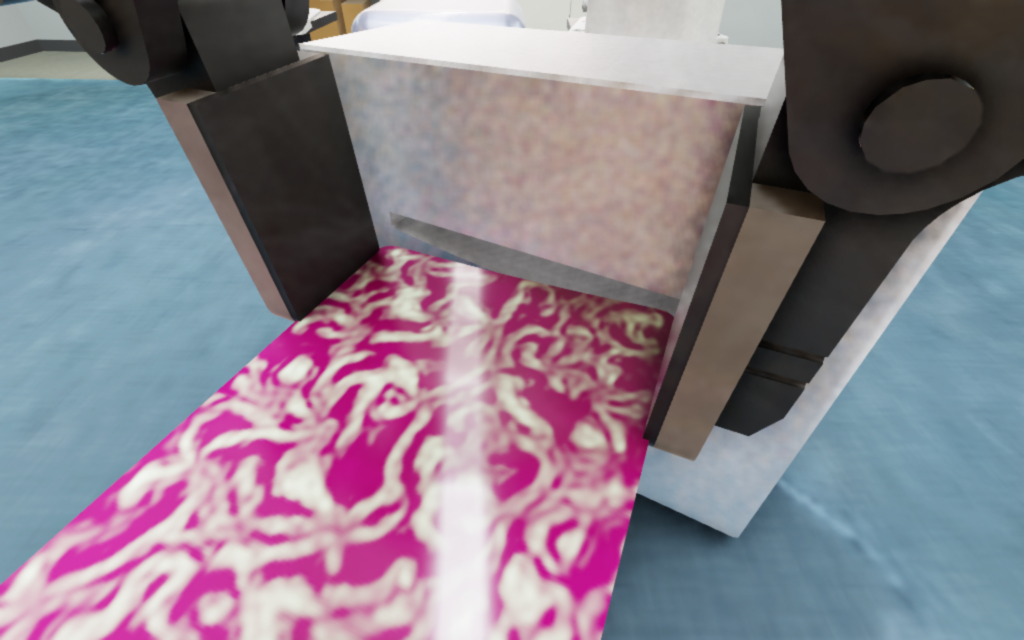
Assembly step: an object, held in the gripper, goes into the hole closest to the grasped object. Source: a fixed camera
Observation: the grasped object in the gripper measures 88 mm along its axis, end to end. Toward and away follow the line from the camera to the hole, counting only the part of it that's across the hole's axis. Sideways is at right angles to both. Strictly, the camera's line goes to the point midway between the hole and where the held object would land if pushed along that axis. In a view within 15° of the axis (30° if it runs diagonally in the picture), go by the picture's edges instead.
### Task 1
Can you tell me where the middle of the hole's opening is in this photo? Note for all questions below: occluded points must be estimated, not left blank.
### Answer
(524, 267)
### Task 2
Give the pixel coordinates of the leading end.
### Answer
(515, 276)
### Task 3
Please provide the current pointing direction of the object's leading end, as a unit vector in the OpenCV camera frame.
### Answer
[0.40, -0.65, 0.65]
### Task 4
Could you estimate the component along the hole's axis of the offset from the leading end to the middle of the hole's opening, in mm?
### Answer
3.3 mm
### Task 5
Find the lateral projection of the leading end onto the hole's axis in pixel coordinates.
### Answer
(515, 276)
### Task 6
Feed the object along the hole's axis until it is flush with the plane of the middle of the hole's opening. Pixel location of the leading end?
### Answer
(524, 267)
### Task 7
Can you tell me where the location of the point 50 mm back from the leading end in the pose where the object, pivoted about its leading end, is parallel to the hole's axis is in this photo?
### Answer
(291, 512)
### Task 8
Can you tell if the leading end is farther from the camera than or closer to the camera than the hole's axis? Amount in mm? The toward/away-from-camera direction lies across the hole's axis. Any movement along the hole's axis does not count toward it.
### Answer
closer, 0.1 mm
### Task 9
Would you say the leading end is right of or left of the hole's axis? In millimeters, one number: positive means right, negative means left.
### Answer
-0.1
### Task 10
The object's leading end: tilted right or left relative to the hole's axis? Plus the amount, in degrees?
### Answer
left, 7°
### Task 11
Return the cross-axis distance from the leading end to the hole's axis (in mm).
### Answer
0.1 mm
